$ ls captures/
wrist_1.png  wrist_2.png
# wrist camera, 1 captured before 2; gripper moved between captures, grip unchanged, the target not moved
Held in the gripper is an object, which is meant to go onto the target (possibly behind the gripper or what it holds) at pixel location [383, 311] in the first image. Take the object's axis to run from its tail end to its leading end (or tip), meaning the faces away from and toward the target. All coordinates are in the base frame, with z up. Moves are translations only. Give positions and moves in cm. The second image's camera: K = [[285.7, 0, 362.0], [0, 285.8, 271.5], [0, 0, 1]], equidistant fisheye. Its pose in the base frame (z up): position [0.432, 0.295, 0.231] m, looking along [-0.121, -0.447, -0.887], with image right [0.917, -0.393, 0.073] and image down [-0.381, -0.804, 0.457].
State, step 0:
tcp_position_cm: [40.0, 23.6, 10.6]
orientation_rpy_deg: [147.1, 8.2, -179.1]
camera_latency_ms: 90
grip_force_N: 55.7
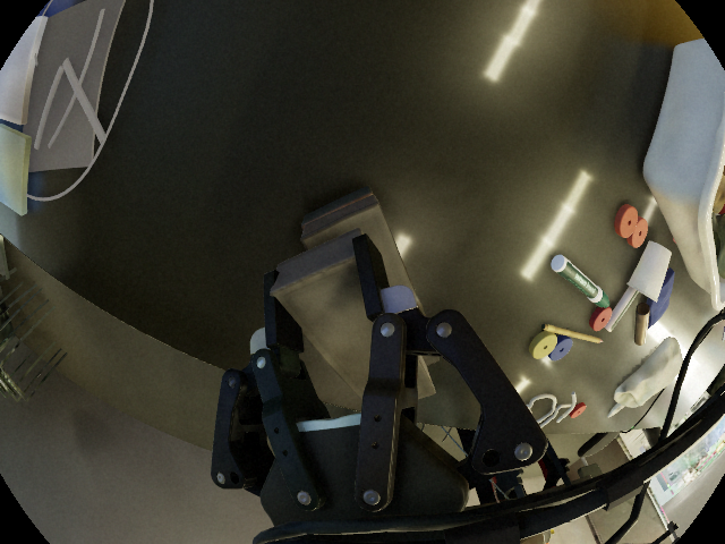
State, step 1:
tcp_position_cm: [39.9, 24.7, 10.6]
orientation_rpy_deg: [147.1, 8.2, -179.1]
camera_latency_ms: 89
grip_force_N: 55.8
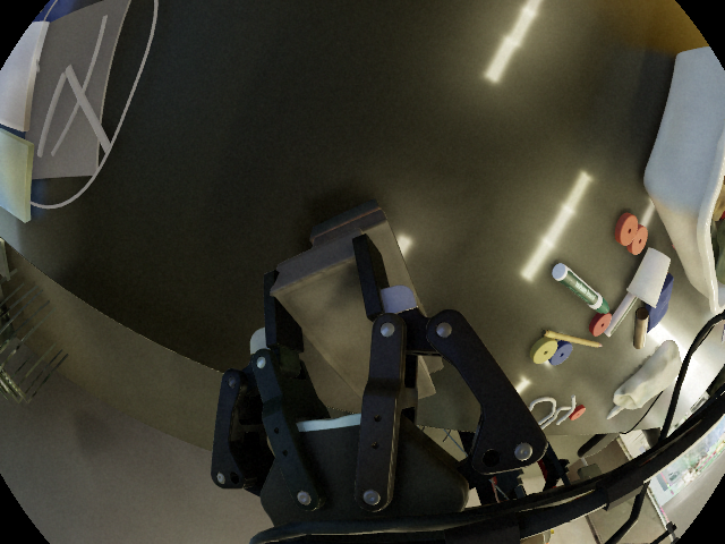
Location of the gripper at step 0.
[40.0, 23.6, 10.6]

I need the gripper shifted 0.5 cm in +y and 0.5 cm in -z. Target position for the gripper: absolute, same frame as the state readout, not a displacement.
[39.9, 25.2, 10.1]

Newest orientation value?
[147.1, 8.2, -179.1]
